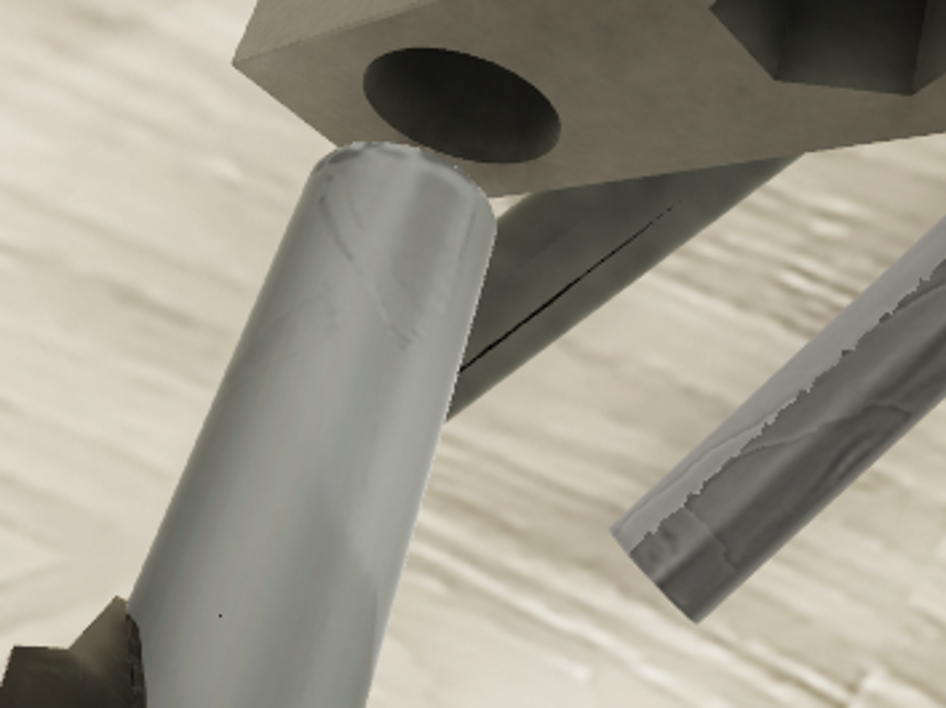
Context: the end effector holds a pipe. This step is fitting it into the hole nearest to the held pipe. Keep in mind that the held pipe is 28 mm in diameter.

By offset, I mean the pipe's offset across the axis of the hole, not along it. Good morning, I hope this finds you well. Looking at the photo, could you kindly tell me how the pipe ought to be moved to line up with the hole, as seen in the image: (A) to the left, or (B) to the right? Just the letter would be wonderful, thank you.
B
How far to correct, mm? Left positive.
-3 mm
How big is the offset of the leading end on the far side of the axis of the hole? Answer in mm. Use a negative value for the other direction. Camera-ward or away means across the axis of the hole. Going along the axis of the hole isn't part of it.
6
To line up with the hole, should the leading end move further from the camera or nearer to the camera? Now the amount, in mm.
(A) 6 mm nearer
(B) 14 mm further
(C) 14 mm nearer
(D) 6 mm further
A
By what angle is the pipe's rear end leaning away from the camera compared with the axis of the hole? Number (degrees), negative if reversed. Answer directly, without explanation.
-15.8
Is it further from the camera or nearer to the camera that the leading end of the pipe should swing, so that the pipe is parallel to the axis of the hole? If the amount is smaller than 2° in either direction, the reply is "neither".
nearer
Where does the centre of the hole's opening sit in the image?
(459, 109)
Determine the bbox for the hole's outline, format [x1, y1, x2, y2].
[362, 47, 560, 164]
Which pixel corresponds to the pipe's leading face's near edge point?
(421, 146)
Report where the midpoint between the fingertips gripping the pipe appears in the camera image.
(221, 673)
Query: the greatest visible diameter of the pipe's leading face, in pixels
196
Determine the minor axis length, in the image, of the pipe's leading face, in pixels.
127
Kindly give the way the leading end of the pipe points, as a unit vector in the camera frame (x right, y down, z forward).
[0.31, -0.71, 0.63]
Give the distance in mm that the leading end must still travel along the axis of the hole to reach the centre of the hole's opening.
15 mm
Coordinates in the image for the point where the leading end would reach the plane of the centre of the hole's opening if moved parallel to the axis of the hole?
(431, 121)
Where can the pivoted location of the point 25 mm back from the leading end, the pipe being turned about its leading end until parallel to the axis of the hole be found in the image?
(343, 369)
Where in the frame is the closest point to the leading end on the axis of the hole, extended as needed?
(428, 201)
